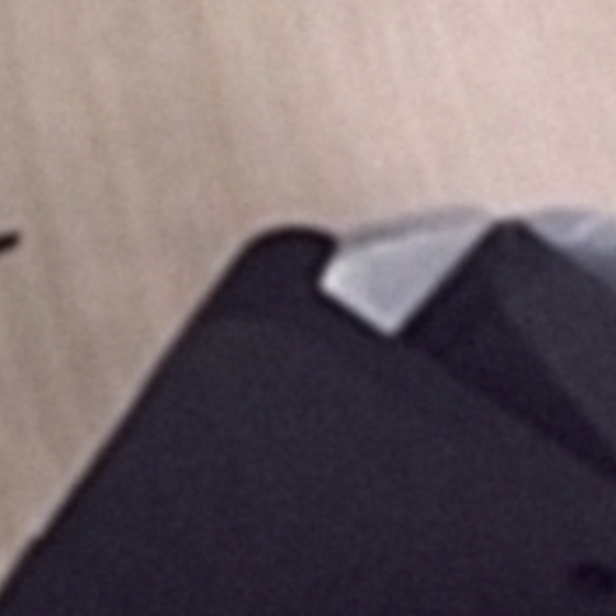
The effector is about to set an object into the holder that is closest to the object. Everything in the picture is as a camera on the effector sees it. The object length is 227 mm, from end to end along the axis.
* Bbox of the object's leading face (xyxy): [364, 244, 444, 326]
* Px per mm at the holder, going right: 3.3
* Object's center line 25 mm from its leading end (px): (425, 283)

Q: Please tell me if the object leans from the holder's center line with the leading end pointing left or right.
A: Left

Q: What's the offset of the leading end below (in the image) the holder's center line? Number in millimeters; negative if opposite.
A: +0.3

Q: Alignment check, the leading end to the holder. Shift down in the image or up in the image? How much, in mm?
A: 0.3 mm up
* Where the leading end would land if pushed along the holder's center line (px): (403, 285)
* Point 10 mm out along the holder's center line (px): (417, 283)
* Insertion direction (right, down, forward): [-0.19, 0.13, 0.97]
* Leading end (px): (405, 285)
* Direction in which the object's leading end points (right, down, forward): [-0.29, 0.13, 0.95]
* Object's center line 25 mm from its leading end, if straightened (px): (416, 283)
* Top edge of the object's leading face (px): (405, 244)
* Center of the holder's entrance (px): (412, 284)
